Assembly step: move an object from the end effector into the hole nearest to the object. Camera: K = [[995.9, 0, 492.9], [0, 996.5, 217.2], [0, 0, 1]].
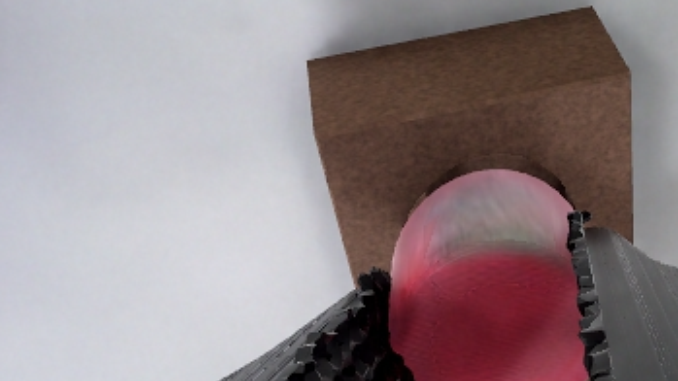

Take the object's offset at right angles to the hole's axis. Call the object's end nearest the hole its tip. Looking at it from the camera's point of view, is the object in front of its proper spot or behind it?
front
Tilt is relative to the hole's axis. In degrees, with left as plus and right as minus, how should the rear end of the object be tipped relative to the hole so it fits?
-7°
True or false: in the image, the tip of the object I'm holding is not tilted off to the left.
True
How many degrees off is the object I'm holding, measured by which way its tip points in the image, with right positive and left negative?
7°
